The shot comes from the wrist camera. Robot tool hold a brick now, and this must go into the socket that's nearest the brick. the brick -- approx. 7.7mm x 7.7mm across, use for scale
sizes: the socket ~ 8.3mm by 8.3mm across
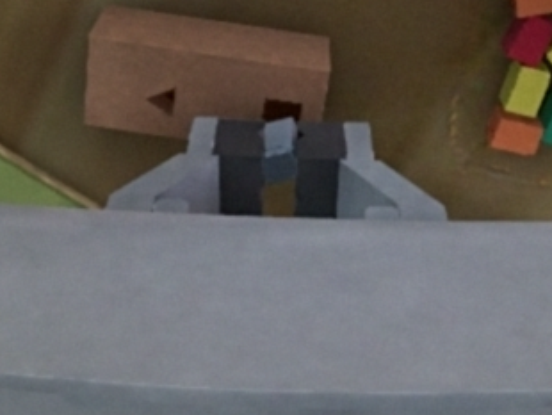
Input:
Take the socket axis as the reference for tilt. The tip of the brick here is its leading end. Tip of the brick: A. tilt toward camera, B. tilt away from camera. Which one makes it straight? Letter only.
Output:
B

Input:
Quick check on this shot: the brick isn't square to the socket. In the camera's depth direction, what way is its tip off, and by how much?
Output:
Toward the camera, 8°

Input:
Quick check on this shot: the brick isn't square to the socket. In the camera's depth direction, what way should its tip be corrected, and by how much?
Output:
Away from the camera, 8°

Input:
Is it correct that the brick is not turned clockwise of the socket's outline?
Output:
Yes

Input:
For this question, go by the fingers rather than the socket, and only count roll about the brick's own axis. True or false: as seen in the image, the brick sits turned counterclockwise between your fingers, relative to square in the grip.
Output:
True

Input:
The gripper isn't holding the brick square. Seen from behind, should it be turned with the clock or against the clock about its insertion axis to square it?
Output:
It should be turned with the clock.

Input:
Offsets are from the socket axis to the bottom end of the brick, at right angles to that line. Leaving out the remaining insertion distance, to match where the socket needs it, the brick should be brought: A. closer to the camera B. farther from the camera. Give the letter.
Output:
A
